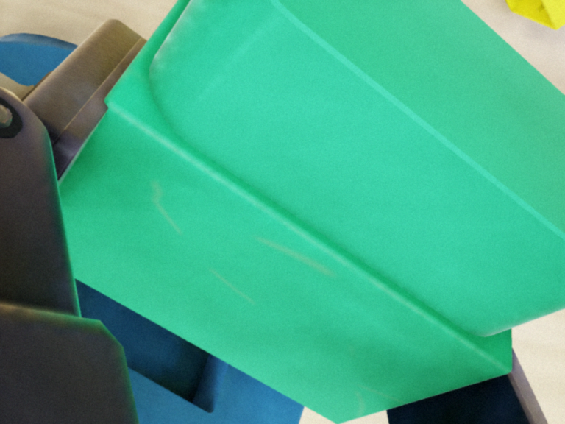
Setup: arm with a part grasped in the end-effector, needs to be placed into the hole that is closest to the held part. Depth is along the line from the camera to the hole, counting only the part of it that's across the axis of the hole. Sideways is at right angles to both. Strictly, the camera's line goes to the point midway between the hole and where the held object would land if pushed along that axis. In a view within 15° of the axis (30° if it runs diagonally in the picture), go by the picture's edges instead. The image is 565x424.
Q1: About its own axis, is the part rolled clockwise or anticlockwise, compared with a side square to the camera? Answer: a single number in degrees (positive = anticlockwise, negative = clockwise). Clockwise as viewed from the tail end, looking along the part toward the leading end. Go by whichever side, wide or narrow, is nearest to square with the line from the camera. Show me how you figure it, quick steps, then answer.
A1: Across its leading end, its midline runs from (67,174) to (354,350)
Square to the camera, that would run from (119,133) to (328,409)
So it's rolled about 26° anticlockwise
Final answer: 26

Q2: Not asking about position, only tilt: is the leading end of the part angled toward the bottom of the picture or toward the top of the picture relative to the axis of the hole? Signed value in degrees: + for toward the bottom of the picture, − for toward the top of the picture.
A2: 4

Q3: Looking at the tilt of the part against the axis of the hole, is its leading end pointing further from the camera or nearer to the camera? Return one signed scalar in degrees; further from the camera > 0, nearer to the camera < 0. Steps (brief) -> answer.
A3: If it were straight, the part would be seen about 41° from end-on
It's seen about 37° from end-on
Its tail end leans 41 - 37 = 4° nearer to the camera, so its leading end points further from the camera
Final answer: 4

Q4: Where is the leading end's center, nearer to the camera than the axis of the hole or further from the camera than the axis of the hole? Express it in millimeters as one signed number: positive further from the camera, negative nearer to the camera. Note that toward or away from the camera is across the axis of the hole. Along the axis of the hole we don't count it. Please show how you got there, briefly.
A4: Leading end at (223,270), hole at (113,268)
Gap along the axis ≈ 26.3 mm
Pushed straight in, it lands at (152,313)
Its miss has a component of 5.3 px further from the camera
Scale that way ≈ 4.14 px/mm
Offset = 5.3 / 4.14 = 1.3 mm
Final answer: 1.3

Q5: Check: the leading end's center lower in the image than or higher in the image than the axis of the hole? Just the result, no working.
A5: lower

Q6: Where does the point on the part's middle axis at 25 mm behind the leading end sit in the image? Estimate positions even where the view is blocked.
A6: (303,209)

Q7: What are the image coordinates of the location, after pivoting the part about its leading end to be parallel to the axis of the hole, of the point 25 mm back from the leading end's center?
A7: (315,213)
